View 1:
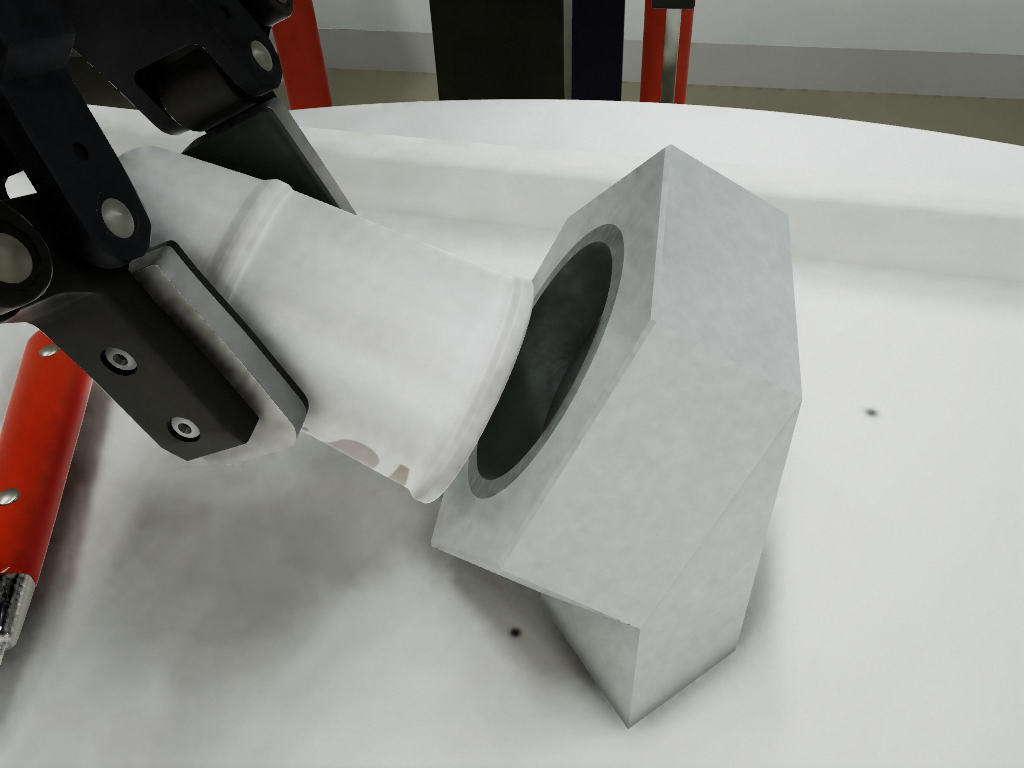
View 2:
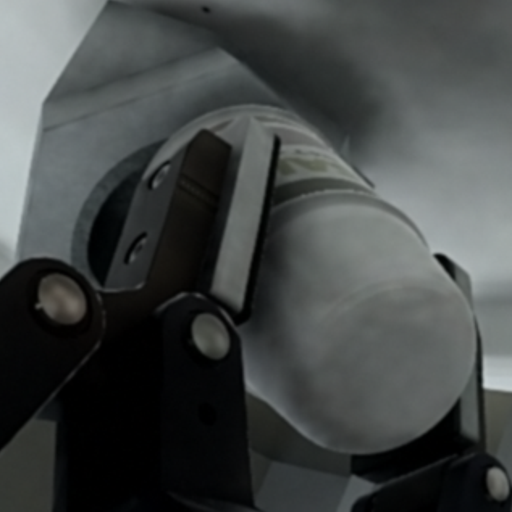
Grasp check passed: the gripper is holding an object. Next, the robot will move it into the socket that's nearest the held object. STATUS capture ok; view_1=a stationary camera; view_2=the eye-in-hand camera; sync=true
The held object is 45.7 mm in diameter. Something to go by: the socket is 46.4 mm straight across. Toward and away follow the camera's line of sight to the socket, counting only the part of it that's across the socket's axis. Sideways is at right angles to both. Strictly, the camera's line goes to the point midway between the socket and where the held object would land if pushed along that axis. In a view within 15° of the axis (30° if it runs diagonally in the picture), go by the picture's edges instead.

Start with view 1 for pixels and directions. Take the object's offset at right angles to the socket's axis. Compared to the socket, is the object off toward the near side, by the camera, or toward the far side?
Toward the far side, 10 mm.
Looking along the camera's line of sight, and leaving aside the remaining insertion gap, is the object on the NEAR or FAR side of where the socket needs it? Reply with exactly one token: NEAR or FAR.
FAR
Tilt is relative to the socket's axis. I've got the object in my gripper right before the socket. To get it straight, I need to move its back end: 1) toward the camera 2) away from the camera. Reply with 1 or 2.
1
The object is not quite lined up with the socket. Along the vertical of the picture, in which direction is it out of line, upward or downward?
Downward
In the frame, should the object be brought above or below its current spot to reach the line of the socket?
Above
